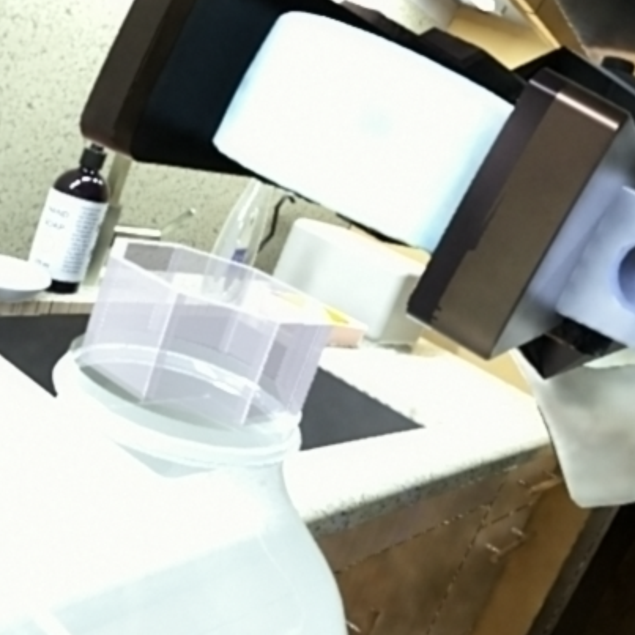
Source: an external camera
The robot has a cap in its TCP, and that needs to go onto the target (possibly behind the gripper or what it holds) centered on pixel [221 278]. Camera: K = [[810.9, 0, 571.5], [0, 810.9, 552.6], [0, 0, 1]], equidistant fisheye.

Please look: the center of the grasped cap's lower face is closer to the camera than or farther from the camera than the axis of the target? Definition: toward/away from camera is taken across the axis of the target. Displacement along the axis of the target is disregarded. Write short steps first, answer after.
Leading end at (360, 207), target at (221, 278)
Gap along the axis ≈ 12.8 mm
Pushed straight on, it lands at (311, 323)
Its miss has a component of 11.5 px closer to the camera
Scale that way ≈ 1.88 px/mm
Offset = 11.5 / 1.88 = 6.1 mm
Answer: closer
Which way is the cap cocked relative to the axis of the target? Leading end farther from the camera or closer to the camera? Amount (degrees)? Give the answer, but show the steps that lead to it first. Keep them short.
If it were straight, the cap would be seen about 87° from end-on
It's seen about 86° from end-on
Its tail end leans 87 - 86 = 1° closer to the camera, so its leading end points farther from the camera
Answer: farther, 1°
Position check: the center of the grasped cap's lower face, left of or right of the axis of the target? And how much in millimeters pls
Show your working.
Leading end at (360, 207), target at (221, 278)
Gap along the axis ≈ 12.8 mm
Pushed straight on, it lands at (311, 323)
Its miss has a component of 99.9 px right
Scale that way ≈ 9.31 px/mm
Offset = 99.9 / 9.31 = 10.7 mm
Answer: right, 10.7 mm
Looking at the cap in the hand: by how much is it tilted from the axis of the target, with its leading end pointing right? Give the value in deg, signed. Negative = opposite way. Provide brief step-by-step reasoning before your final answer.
Leading end at (360, 207)
10 mm back along its center line: (408, 118)
If it were straight, that would be at (403, 116)
The difference has a component of 4.9 px right
At about 10.03 px/mm, that's 4.9 / 10.03 = 0.5 mm
Its tail end leans asin(0.5 / 10) = 3° that way, so its leading end points left
Answer: -3
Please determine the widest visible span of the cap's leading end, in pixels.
321 px
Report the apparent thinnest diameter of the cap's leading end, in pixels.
25 px
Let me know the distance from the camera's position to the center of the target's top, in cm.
9.1 cm
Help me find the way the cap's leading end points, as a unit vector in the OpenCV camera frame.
[-0.49, 0.81, 0.32]
